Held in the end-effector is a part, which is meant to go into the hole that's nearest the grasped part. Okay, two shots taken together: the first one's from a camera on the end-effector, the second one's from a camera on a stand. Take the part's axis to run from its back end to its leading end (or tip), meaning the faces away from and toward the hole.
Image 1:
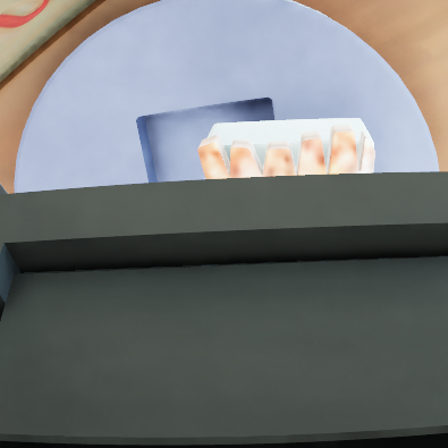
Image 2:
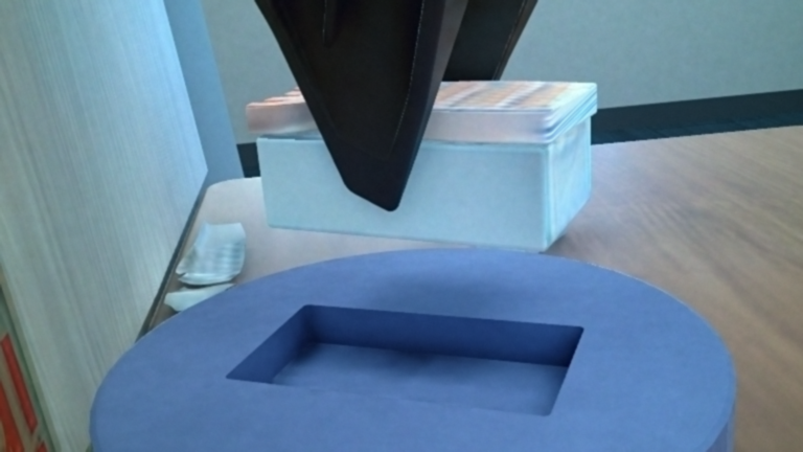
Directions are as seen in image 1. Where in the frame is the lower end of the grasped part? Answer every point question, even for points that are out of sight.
[291, 243]

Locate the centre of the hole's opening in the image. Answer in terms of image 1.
[221, 219]

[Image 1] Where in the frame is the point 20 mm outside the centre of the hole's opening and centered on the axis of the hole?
[215, 246]

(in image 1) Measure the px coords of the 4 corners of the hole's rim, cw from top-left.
[135, 117], [271, 96], [300, 311], [181, 324]

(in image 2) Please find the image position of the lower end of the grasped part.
[429, 214]

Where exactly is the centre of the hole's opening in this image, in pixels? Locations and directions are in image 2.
[408, 351]

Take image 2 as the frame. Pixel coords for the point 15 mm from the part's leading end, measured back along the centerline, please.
[425, 152]

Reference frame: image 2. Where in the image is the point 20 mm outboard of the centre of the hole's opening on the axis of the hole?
[401, 267]

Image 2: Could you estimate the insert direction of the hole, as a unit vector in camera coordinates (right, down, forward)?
[0.08, 0.95, 0.31]

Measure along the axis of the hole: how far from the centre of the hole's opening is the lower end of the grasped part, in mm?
25 mm

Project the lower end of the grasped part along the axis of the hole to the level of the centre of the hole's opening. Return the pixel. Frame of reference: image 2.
[436, 313]

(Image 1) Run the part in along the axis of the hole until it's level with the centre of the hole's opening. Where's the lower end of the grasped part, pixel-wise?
[290, 209]

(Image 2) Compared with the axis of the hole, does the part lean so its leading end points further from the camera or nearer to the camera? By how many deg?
0°

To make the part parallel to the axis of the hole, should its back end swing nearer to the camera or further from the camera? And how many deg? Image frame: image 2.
0°

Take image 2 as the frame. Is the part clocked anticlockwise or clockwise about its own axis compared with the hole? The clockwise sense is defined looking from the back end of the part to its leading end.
clockwise

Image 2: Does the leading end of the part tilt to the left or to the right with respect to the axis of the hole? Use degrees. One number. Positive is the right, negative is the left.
0

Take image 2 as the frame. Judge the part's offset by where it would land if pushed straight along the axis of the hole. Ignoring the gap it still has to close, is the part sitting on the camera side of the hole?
No

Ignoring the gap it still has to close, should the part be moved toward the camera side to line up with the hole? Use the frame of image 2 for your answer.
Yes
